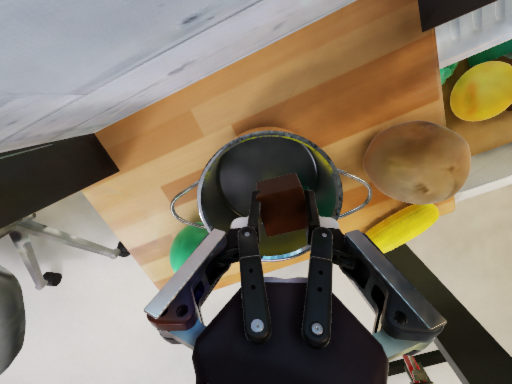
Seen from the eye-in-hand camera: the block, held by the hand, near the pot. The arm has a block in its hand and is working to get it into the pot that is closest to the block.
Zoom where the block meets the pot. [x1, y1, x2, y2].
[180, 40, 440, 300]
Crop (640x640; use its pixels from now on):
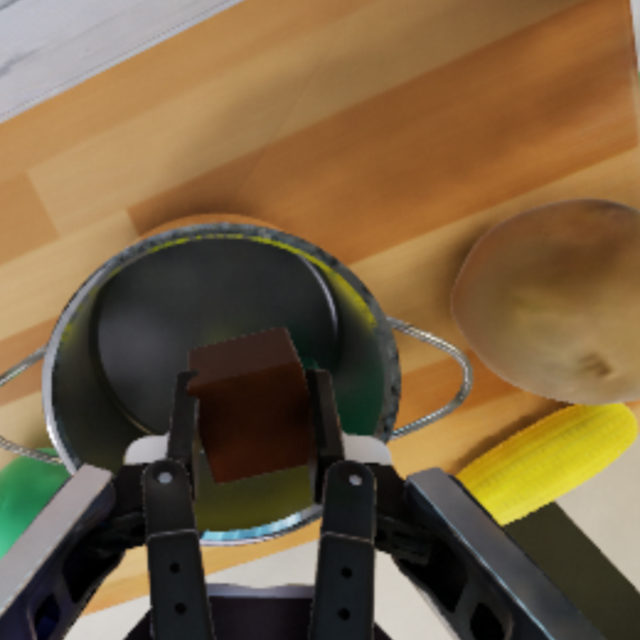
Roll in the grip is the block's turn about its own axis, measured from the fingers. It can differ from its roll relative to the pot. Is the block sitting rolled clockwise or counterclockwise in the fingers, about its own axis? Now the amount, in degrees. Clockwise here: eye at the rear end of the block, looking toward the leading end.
counterclockwise, 13 degrees
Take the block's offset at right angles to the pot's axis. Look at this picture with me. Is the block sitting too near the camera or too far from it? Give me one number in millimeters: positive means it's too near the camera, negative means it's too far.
+8.4 mm
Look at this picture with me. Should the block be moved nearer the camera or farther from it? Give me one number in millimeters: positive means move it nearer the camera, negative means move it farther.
-8.4 mm
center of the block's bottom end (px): (247, 380)
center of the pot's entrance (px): (220, 404)
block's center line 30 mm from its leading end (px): (254, 420)
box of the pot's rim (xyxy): [52, 235, 390, 539]
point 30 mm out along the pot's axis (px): (223, 447)
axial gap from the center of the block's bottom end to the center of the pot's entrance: 0.7 mm
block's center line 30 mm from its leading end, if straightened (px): (254, 421)
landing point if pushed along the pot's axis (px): (246, 380)
